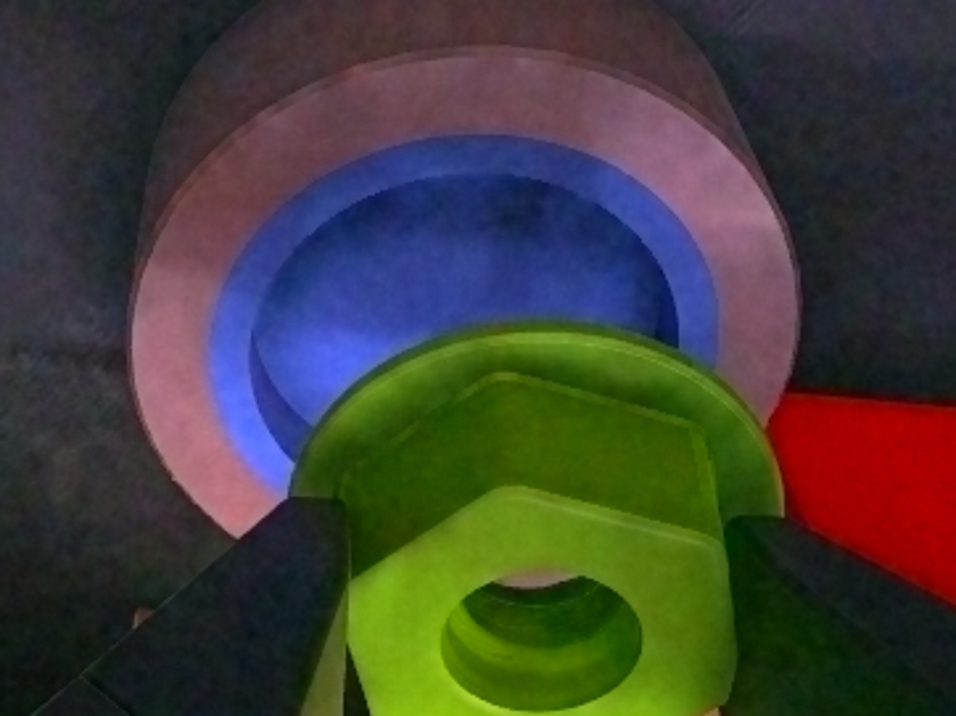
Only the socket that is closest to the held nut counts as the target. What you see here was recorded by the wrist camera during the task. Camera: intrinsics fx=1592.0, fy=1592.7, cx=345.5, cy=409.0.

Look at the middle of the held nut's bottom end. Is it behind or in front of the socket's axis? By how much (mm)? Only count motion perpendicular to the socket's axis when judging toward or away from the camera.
In front, 3.3 mm
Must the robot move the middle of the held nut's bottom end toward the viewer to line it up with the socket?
No
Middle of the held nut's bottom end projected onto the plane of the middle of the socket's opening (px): [496, 323]
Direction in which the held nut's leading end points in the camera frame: [0.04, -0.62, 0.79]
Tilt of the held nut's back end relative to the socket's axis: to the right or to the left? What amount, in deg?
Left, 4 degrees
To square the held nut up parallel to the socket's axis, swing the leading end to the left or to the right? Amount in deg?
Left, 4 degrees
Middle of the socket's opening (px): [463, 362]
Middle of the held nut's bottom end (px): [530, 515]
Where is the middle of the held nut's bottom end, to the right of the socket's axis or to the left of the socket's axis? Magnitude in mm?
Right, 3.2 mm
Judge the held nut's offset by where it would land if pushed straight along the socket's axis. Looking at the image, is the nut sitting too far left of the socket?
No
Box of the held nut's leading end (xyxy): [287, 315, 780, 681]
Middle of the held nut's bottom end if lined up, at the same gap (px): [491, 556]
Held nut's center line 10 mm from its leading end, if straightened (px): [548, 616]
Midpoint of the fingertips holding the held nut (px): [497, 579]
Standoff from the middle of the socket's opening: 23.8 mm
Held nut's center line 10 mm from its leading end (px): [538, 617]
